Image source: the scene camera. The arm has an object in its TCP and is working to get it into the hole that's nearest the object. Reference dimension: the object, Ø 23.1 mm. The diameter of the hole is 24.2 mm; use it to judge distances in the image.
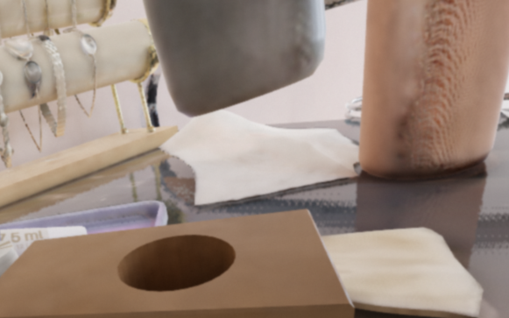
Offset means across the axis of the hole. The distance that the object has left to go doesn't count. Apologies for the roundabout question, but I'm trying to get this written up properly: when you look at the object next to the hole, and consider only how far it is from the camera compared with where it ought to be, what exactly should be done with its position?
Move it farther from the camera

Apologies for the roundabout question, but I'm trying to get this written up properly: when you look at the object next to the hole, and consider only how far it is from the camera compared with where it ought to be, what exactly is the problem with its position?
It's too close to the camera

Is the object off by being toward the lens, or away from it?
Toward the lens, 3.8 mm.

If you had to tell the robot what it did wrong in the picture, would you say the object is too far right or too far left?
I'd say it's too far right.

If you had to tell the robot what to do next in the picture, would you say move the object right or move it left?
I'd say move it left.

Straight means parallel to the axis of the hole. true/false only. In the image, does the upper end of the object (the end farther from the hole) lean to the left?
true

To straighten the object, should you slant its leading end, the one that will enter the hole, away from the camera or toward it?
away

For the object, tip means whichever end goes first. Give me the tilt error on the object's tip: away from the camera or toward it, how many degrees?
Toward the camera, 4°

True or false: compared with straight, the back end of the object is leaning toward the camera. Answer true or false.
false
